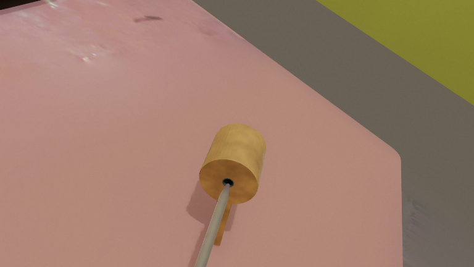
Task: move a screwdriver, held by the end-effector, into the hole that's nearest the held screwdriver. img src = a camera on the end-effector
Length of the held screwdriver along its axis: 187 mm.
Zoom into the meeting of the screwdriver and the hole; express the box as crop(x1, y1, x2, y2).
crop(180, 140, 280, 240)
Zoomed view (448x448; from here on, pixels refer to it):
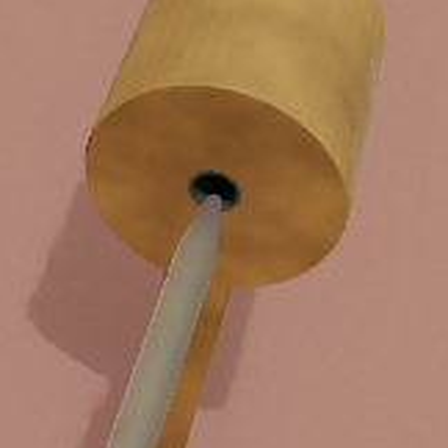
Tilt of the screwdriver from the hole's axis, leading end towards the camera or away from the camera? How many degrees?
2 deg towards
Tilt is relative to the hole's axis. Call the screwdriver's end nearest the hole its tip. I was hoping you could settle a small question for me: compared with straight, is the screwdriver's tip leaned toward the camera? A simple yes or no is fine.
Yes
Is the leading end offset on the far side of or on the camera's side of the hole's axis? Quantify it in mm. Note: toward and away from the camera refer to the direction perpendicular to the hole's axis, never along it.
2 mm to the camera's side
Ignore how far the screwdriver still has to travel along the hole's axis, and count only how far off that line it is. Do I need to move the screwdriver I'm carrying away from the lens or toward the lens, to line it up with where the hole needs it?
I need to move it away from the lens.
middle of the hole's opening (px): (214, 191)
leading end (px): (214, 199)
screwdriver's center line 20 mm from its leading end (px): (164, 348)
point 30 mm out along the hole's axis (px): (142, 414)
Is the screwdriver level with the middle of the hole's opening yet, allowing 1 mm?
no
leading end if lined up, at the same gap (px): (207, 213)
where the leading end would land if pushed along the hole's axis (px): (221, 177)
